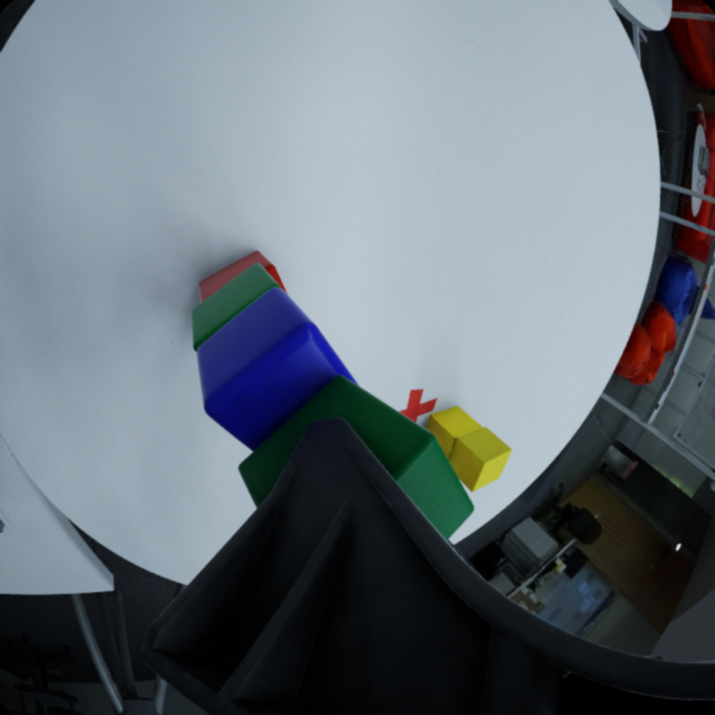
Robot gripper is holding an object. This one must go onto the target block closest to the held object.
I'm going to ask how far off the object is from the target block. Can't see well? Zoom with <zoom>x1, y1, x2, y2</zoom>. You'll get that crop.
<zoom>130, 240, 470, 580</zoom>
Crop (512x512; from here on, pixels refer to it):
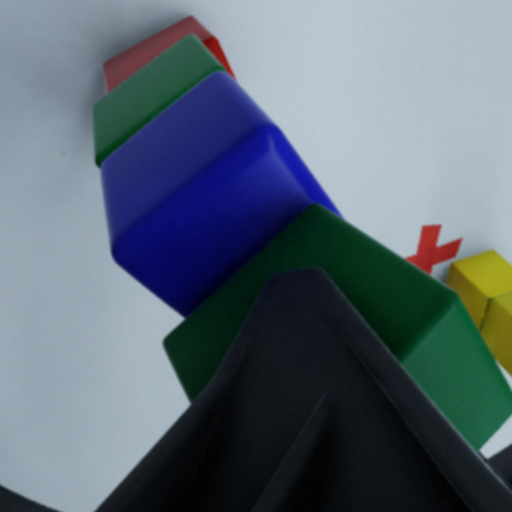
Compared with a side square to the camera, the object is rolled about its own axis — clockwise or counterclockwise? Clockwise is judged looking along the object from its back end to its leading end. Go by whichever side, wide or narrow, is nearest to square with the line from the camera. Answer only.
Counterclockwise
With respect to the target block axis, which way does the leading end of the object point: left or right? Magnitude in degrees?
Left, 7.5 degrees
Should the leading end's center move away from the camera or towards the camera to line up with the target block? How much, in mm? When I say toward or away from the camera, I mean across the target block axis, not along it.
Towards, 20.1 mm
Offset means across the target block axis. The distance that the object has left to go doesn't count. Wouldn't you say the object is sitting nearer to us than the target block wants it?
No
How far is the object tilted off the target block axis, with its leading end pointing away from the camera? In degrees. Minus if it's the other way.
8.5
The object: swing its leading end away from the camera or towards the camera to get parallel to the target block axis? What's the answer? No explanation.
Towards
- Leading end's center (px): [291, 326]
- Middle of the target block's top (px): [248, 257]
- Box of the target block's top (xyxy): [114, 132, 361, 352]
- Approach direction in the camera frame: [-0.45, -0.45, 0.77]
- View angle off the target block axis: 40.7 degrees
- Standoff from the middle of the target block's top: 8.6 mm
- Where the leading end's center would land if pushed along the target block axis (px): [279, 305]
